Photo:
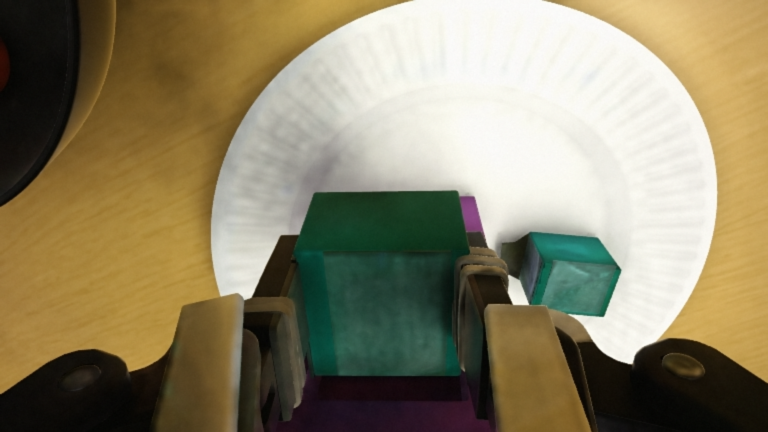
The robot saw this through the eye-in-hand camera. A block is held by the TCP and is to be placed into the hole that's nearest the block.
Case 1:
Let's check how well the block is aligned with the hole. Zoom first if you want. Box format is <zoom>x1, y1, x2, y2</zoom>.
<zoom>230, 92, 570, 432</zoom>
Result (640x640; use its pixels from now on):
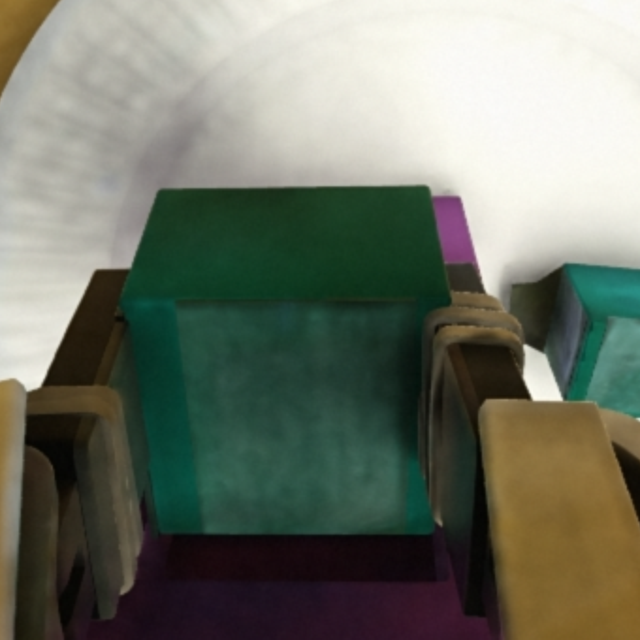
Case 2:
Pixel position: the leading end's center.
(296, 465)
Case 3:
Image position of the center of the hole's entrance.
(296, 495)
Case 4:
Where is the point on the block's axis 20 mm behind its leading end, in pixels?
(291, 357)
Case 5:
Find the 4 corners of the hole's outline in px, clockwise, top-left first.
(172, 422), (432, 425), (452, 587), (130, 579)
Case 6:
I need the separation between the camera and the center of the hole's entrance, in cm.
13.6 cm
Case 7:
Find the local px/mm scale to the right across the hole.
6.9
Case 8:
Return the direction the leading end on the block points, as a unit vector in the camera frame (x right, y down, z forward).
[0.03, 0.85, 0.52]
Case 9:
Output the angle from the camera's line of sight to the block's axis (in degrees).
44 deg
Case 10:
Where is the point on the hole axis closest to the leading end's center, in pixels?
(295, 476)
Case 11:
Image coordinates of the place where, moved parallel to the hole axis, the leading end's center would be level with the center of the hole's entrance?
(296, 483)
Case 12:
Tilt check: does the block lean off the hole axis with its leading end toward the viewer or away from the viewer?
Away
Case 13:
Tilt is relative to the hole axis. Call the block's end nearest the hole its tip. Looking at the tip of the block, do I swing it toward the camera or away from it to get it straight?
Toward
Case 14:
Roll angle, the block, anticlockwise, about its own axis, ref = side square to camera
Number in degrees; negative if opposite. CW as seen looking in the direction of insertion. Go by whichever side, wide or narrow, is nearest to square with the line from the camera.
-3
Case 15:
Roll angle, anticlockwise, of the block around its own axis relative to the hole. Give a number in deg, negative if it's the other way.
1
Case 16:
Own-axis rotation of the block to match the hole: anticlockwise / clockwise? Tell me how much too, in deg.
Clockwise, 1 deg
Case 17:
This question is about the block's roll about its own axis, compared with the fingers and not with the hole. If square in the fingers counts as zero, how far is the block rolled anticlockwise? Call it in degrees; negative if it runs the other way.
-2
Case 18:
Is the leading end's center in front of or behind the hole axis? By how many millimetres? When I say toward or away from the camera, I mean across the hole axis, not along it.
Behind, 2.3 mm
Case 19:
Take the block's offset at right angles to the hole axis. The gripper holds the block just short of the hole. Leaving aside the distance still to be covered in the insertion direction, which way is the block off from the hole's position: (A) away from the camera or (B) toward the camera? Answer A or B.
A
